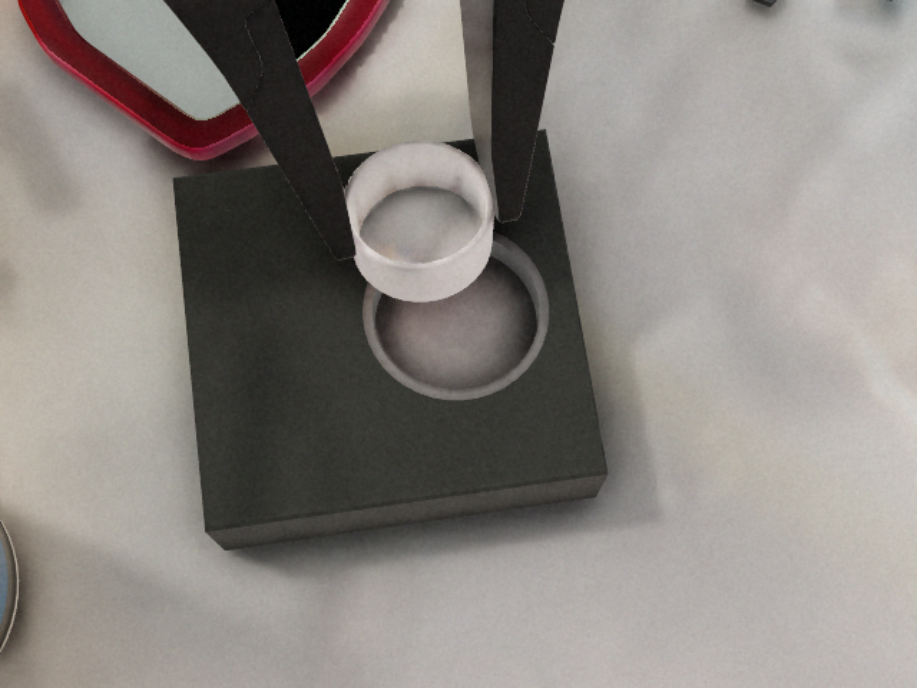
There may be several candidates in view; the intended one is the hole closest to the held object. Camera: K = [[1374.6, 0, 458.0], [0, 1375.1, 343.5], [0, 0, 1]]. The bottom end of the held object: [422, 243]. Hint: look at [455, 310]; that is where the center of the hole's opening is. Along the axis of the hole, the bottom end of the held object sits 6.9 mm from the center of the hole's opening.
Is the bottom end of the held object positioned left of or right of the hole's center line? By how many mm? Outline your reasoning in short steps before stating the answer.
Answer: Lower end at [422, 243], hole at [455, 310]
Gap along the axis ≈ 6.9 mm
Pushed straight in, it lands at [423, 255]
Its miss has a component of 31.4 px left
Scale that way ≈ 5.05 px/mm
Offset = 31.4 / 5.05 = 6.2 mm
Final answer: left, 6.2 mm
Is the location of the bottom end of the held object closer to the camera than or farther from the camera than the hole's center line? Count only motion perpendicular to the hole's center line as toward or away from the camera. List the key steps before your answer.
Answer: Lower end at [422, 243], hole at [455, 310]
Gap along the axis ≈ 6.9 mm
Pushed straight in, it lands at [423, 255]
Its miss has a component of 55.5 px farther from the camera
Scale that way ≈ 4.76 px/mm
Offset = 55.5 / 4.76 = 11.7 mm
Final answer: farther
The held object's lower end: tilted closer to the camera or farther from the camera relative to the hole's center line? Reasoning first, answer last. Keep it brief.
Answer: If it were straight, the held object would be seen about 21° from end-on
It's seen about 31° from end-on
Its back end leans 31 - 21 = 10° farther from the camera, so its lower end points closer to the camera
Final answer: closer
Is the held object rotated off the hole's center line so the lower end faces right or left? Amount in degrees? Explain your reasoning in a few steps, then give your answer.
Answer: Lower end at [422, 243]
10 mm back along its center line: [419, 215]
If it were straight, that would be at [421, 223]
The difference has a component of 1.6 px left
At about 5.33 px/mm, that's 1.6 / 5.33 = 0.3 mm
Its back end leans asin(0.3 / 10) = 2° that way, so its lower end points right
Final answer: right, 2°
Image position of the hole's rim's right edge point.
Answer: [539, 307]
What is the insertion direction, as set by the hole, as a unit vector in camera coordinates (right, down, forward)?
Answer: [0.00, 0.29, 0.96]
